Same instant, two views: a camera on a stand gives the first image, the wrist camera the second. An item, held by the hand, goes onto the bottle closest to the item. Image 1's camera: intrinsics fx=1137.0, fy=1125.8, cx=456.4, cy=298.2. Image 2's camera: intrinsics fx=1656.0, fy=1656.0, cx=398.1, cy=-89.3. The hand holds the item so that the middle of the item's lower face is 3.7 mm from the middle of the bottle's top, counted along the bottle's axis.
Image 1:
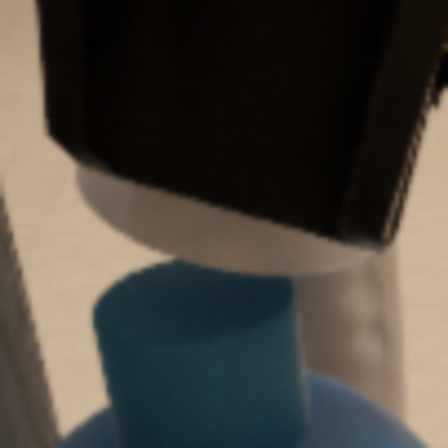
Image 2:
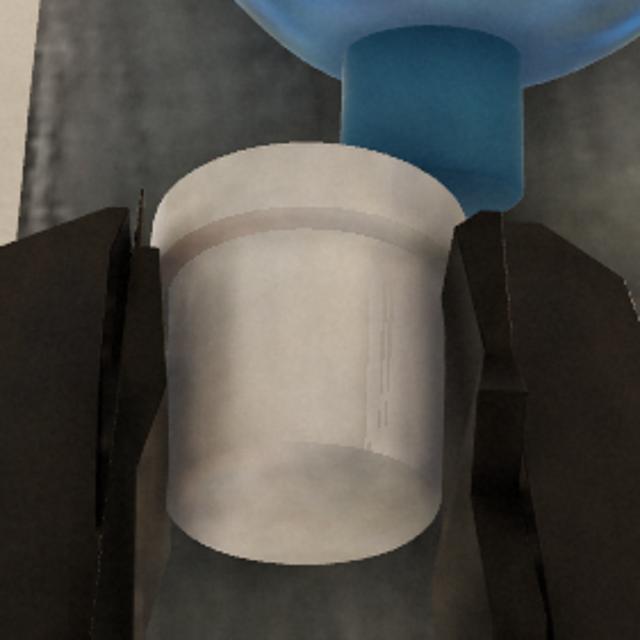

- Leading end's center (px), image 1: (236, 201)
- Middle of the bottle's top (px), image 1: (194, 294)
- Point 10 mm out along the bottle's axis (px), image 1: (175, 173)
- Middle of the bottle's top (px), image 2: (431, 197)
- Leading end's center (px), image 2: (311, 231)
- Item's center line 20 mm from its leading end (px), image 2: (303, 465)
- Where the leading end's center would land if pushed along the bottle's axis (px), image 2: (313, 187)
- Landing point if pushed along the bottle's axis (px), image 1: (241, 241)
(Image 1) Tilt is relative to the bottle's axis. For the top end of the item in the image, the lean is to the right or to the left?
right
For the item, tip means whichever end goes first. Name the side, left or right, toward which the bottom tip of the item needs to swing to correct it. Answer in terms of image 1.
right
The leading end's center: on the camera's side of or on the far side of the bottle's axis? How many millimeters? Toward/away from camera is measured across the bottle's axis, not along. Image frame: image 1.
Far side, 9.0 mm
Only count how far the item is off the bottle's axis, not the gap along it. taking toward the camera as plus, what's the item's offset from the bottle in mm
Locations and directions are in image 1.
-9.0 mm
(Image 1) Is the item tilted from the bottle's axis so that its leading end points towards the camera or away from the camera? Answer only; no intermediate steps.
Away
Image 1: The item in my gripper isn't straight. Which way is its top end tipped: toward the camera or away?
Toward the camera.
